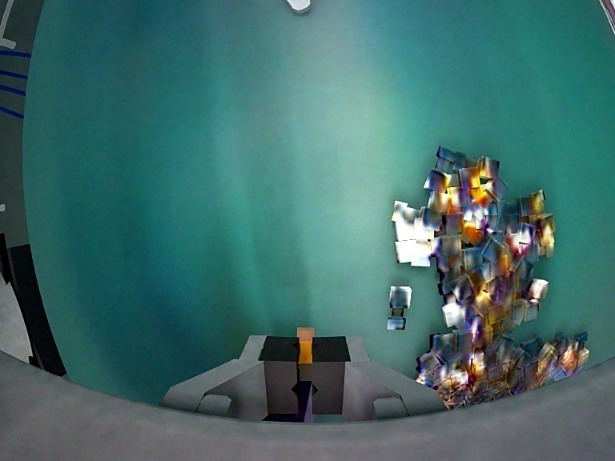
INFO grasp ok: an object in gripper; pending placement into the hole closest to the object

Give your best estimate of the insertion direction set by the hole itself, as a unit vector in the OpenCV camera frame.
[0.02, 0.92, 0.40]
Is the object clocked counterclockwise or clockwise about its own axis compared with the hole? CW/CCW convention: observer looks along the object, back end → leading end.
counterclockwise
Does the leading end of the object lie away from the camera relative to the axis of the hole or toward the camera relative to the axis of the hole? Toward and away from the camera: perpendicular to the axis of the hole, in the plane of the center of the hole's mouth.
away
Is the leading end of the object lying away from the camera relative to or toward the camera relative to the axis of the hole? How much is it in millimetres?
2.3 mm away
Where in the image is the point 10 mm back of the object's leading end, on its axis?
(305, 351)
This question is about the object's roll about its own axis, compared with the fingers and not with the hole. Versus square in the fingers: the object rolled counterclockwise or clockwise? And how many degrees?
0.3° clockwise
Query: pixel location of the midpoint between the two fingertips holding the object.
(306, 354)
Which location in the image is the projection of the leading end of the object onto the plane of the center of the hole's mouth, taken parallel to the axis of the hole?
(307, 404)
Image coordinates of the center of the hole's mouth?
(286, 410)
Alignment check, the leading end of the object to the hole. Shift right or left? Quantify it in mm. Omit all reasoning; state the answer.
7.1 mm left
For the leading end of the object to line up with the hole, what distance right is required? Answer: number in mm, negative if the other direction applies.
-7.1
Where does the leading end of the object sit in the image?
(306, 376)
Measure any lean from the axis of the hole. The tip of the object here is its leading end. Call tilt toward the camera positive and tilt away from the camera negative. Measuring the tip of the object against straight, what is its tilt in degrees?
+13.2°
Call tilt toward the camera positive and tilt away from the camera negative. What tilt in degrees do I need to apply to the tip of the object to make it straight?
-13.2°
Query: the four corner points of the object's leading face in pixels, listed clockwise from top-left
(298, 372), (314, 372), (314, 381), (297, 380)
